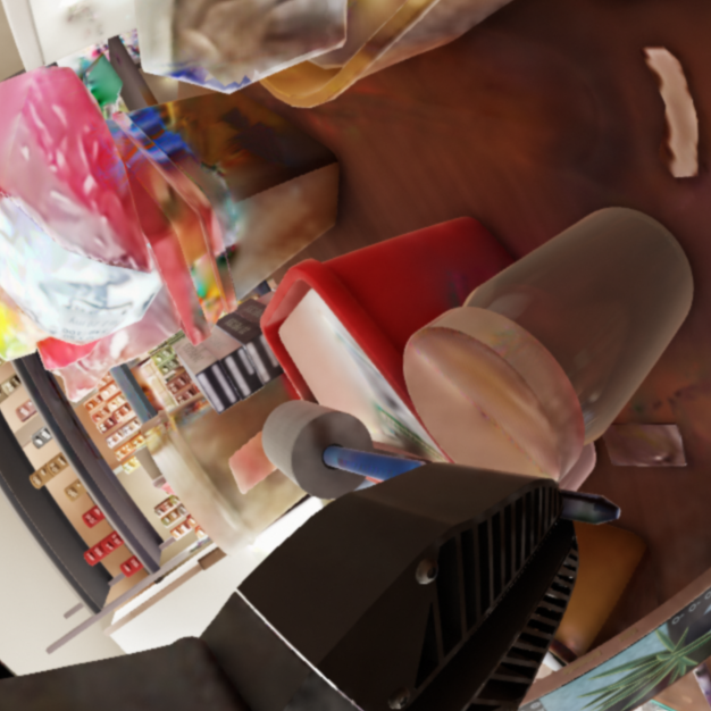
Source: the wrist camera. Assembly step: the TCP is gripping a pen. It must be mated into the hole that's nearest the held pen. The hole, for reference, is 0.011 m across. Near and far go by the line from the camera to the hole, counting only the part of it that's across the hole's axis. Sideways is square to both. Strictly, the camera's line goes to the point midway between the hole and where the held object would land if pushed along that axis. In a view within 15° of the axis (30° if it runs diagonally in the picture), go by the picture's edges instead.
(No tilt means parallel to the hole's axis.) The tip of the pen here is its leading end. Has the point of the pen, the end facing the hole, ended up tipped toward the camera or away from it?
Toward the camera

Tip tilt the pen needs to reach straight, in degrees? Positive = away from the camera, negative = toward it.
+4°

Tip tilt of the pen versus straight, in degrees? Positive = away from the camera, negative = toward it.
-4°

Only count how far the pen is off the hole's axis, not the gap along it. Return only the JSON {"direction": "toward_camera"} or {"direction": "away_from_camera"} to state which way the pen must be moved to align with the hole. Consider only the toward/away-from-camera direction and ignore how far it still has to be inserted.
{"direction": "away_from_camera"}

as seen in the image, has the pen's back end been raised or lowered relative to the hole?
it's been raised.

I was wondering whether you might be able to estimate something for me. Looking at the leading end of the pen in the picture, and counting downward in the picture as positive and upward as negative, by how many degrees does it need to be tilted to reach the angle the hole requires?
-8°
